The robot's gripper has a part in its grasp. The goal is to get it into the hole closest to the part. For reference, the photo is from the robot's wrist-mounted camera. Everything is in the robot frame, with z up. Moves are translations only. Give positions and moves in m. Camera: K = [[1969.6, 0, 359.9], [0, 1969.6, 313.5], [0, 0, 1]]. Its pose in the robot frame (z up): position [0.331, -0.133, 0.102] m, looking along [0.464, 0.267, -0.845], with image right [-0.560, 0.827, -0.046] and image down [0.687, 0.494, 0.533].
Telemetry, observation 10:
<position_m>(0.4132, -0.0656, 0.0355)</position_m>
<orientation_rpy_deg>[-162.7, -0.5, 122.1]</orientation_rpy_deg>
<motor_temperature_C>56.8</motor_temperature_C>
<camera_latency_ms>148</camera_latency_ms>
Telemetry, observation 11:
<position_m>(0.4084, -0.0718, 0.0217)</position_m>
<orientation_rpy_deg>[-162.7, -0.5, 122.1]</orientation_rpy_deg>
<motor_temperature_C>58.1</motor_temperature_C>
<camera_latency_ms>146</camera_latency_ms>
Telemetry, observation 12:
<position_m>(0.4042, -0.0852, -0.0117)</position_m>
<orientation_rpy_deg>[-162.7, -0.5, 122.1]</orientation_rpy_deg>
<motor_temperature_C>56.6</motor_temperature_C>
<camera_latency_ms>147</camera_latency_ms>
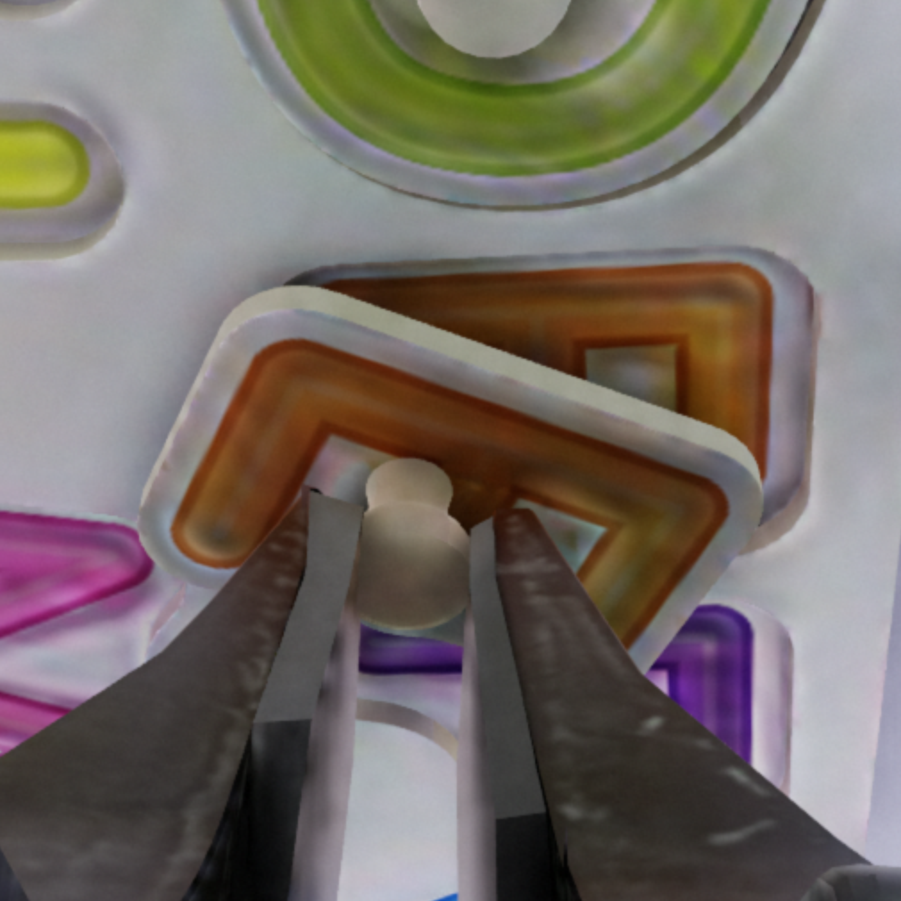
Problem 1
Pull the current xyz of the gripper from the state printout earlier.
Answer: (0.4042, -0.0852, -0.0117)
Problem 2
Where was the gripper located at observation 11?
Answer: (0.4084, -0.0718, 0.0217)
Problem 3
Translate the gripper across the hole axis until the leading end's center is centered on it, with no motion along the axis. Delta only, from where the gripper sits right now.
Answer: (-0.0045, 0.0062, 0.0000)
